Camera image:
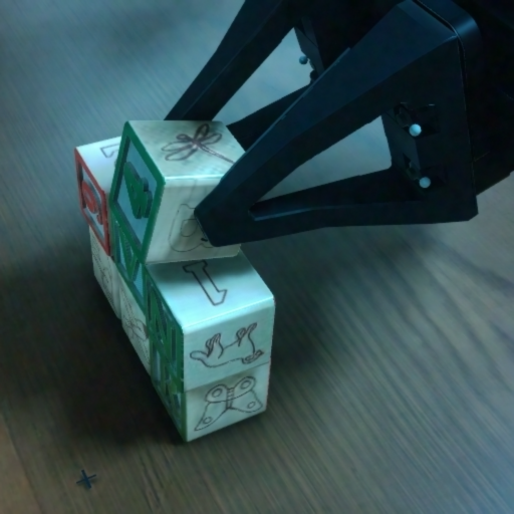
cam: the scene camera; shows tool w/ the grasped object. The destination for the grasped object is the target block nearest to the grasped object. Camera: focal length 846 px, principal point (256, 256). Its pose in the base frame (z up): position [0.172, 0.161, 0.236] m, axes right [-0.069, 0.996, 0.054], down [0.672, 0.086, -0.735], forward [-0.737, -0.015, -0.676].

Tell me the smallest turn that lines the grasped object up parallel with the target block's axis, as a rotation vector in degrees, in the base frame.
[12, 6, 0]

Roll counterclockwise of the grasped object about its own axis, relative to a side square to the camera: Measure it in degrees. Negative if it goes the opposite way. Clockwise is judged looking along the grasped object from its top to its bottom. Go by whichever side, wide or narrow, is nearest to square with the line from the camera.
31

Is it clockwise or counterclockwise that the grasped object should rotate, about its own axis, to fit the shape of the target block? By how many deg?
1° counterclockwise

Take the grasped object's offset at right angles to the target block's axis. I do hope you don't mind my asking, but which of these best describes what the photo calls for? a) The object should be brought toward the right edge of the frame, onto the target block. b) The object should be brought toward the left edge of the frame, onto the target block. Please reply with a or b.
a

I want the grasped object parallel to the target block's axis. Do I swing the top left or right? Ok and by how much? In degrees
13° left

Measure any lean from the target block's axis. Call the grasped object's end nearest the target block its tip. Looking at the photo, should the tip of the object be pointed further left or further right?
It should be pointed further right.

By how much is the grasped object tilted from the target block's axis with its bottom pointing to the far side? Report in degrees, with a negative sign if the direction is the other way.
-5

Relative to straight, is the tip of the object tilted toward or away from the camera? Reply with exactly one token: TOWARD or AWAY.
TOWARD

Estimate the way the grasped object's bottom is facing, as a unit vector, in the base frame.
[0.10, -0.21, -0.97]

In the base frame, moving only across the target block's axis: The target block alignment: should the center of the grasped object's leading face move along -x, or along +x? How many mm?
9.2 mm +x

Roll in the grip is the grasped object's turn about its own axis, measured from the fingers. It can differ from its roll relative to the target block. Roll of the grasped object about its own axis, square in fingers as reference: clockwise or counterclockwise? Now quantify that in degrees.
1° clockwise

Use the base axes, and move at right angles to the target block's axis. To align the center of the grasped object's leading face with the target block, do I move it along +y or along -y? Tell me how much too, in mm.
12.2 mm +y

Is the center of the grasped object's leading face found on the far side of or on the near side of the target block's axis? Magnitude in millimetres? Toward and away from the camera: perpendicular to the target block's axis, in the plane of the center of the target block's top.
10.7 mm to the far side
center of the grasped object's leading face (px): (171, 231)
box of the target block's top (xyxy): [142, 237, 276, 329]
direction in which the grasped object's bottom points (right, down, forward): [-0.27, 0.77, 0.58]
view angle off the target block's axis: 46°
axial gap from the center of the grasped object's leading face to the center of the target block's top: 9.8 mm
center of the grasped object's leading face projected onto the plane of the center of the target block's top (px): (171, 255)
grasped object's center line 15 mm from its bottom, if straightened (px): (170, 191)
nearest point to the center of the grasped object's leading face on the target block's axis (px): (208, 255)
